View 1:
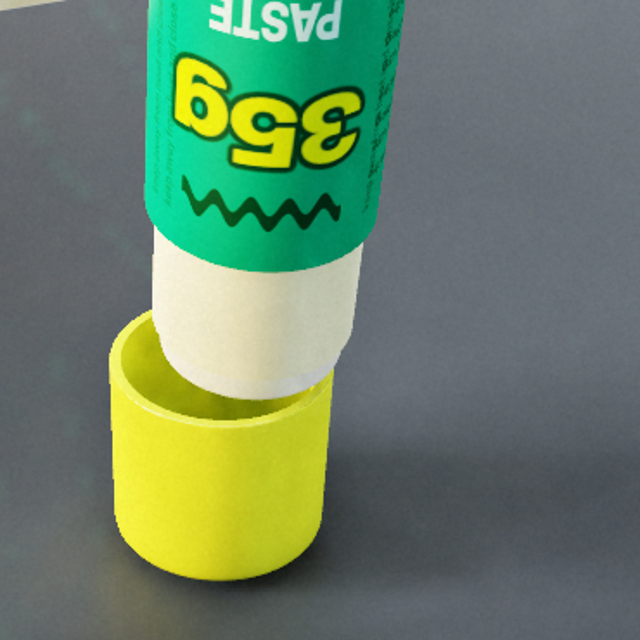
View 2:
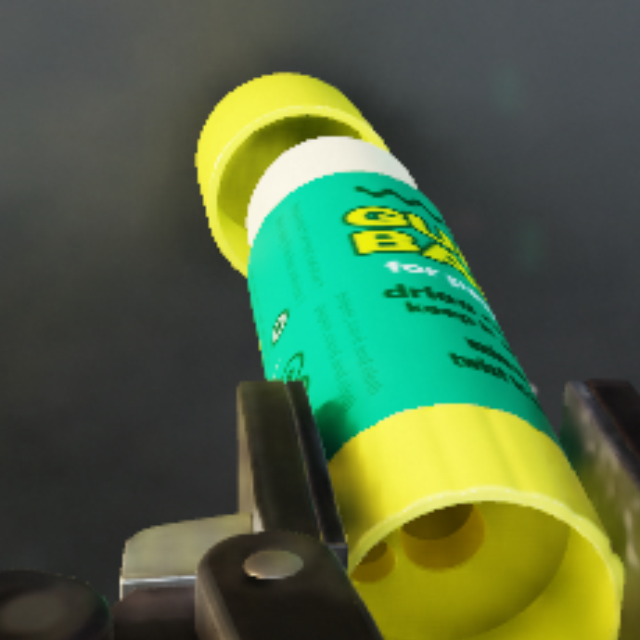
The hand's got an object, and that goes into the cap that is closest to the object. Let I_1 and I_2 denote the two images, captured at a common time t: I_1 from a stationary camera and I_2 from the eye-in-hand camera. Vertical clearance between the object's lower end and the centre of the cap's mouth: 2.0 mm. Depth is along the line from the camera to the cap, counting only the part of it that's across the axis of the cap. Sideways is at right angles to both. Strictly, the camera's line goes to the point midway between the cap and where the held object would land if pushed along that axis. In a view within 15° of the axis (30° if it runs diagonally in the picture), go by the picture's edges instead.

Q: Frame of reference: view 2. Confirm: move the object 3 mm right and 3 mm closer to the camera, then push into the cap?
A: Not yet. That move goes the wrong way. Swing the object's back end 3 degrees right and 4 degrees closer to the camera, pivoting on its leading end. Shift the object 3 mm left and 3 mm closer to the camera. Then push it straight in.
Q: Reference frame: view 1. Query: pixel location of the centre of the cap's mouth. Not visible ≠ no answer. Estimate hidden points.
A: (221, 358)
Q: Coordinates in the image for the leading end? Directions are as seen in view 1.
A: (250, 341)
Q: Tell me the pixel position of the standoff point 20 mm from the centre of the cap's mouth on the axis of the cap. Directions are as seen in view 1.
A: (224, 233)
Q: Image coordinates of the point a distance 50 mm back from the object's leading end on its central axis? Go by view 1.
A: (275, 14)
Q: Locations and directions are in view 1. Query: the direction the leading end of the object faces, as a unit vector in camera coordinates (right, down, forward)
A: [-0.06, 0.70, 0.71]
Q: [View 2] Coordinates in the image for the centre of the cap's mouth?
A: (304, 200)
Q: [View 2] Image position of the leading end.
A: (330, 210)
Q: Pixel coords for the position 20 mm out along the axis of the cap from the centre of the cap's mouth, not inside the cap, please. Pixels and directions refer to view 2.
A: (322, 236)
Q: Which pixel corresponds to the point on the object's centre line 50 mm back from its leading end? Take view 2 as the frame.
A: (378, 348)
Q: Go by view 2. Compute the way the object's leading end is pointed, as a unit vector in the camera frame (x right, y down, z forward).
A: [-0.07, -0.38, 0.92]
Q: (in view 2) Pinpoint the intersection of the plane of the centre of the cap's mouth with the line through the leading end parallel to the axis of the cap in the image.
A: (329, 207)
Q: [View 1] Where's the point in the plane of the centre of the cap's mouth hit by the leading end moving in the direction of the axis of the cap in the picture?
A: (250, 353)
